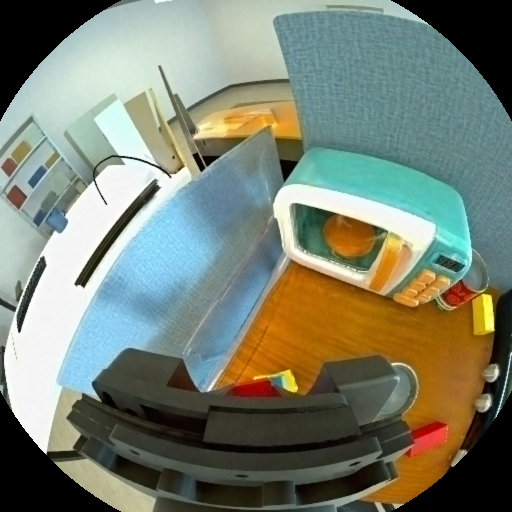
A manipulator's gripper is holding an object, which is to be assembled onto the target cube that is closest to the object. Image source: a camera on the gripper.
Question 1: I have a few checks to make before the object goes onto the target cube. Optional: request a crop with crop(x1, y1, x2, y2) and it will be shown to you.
crop(230, 350, 330, 450)
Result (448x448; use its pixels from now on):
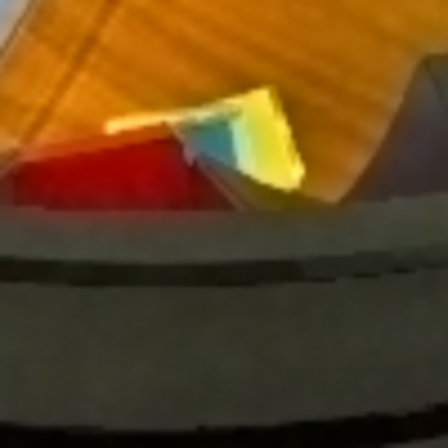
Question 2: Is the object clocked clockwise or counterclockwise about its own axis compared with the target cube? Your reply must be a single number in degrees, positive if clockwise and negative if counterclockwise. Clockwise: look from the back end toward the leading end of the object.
-2
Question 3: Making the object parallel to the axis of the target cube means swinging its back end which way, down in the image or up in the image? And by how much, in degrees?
Unclear from this view: probably between 11° up and 20° down. A closer look or another angle would help.
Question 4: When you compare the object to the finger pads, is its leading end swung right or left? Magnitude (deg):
Unclear from this view: probably between 45° left and 7° right. I'd look again from closer, or from another side.
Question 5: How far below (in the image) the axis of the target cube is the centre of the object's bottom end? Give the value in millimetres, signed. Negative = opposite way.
0
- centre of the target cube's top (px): [169, 198]
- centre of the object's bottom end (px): [108, 207]
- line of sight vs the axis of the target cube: 13°
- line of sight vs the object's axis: 11°
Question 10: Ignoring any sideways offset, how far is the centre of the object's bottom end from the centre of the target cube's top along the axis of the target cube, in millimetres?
Unclear from nearly end-on: probably 0 to 17 mm. A side view would help.
